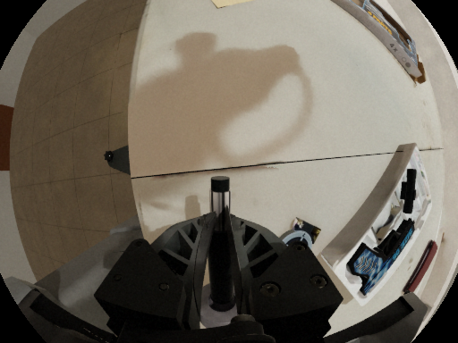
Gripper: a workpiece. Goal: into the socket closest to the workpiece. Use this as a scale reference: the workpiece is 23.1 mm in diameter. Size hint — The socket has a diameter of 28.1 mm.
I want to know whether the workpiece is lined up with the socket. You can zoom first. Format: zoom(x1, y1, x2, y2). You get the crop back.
zoom(180, 223, 300, 343)
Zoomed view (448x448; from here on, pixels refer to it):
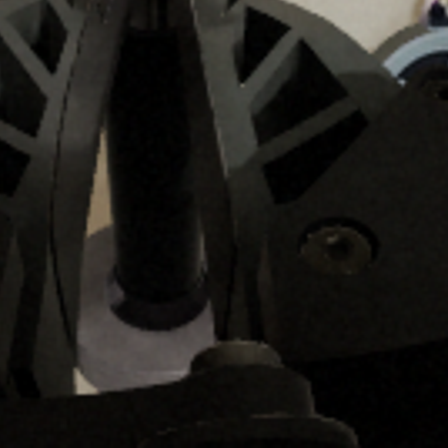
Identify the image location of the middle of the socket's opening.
[157, 288]
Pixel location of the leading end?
[159, 271]
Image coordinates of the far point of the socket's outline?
[155, 248]
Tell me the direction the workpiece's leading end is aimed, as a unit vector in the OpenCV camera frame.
[0.00, 0.98, 0.18]
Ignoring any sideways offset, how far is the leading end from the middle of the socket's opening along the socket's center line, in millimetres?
8.0 mm
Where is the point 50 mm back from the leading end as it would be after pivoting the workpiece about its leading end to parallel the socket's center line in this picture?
[153, 146]
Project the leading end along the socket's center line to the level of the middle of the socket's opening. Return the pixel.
[159, 286]
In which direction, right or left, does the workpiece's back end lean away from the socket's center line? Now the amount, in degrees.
Right, 1°
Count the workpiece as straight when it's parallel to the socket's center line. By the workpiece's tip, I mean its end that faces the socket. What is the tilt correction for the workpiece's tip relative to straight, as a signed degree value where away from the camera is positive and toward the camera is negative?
+5°
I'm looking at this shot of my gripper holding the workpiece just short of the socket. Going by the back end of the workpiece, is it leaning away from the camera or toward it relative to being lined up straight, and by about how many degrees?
Away from the camera, 5°
